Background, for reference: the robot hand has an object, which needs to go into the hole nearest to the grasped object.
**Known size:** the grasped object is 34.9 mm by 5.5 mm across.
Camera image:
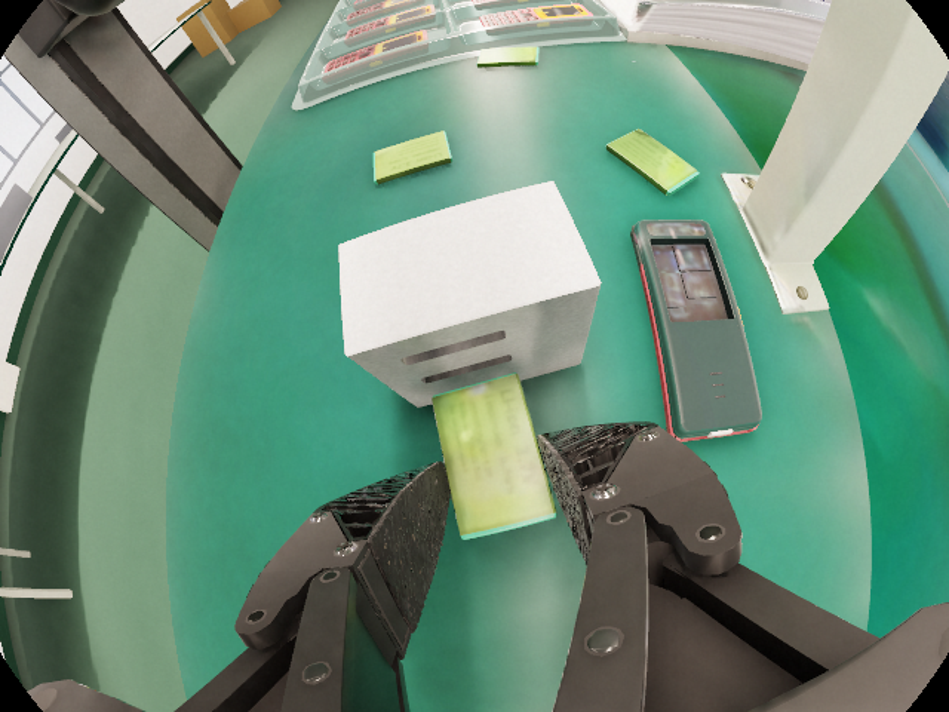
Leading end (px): [474, 385]
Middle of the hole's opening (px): [466, 369]
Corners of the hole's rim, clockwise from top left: [419, 378], [511, 354], [512, 360], [425, 383]
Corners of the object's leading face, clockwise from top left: [430, 395], [517, 370], [518, 375], [434, 399]
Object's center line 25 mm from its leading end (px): [489, 447]
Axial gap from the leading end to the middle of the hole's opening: 7.3 mm
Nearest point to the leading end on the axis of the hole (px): [470, 386]
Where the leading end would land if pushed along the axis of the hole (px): [470, 368]

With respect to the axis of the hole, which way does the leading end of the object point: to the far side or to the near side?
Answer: Far side

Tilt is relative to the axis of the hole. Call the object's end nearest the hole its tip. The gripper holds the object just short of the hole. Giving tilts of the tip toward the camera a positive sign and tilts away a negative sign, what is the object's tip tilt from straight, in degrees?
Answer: -4°

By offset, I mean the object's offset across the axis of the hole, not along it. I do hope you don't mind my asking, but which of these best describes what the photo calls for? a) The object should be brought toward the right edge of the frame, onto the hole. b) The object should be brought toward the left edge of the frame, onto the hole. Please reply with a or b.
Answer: b

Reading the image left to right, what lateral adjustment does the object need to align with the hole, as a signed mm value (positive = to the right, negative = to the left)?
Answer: -1.7 mm

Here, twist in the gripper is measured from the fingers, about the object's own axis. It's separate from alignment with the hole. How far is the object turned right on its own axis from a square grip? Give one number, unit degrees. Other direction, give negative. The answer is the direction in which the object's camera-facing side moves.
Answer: 0

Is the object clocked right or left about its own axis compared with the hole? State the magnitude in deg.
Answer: 0°
